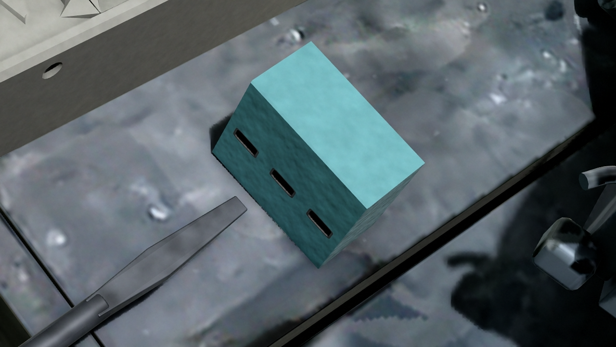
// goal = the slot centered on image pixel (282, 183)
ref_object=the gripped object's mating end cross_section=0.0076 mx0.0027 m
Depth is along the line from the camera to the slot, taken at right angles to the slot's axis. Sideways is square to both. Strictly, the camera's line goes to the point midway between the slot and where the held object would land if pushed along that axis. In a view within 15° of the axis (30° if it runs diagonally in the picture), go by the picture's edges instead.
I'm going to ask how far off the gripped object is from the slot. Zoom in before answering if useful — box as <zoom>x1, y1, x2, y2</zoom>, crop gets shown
<zoom>140, 110, 330, 300</zoom>
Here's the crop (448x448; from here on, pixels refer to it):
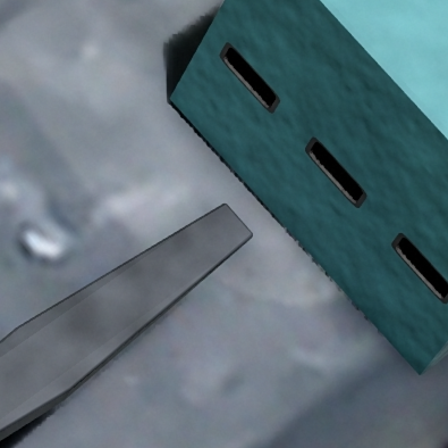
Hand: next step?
Shift the gripped object 2.3 mm toward the bottom of the picture and 8.3 mm away from the viewer. Then slide it straight in.
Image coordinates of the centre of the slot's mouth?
(335, 172)
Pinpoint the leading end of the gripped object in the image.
(239, 219)
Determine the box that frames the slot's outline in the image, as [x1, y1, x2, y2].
[307, 139, 364, 205]
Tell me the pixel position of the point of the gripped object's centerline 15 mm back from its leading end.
(142, 289)
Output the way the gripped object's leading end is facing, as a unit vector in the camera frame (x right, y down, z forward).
[0.68, -0.50, 0.53]
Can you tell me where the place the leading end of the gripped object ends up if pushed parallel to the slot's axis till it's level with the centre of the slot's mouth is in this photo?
(355, 133)
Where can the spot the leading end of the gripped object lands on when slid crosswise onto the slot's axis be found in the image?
(221, 257)
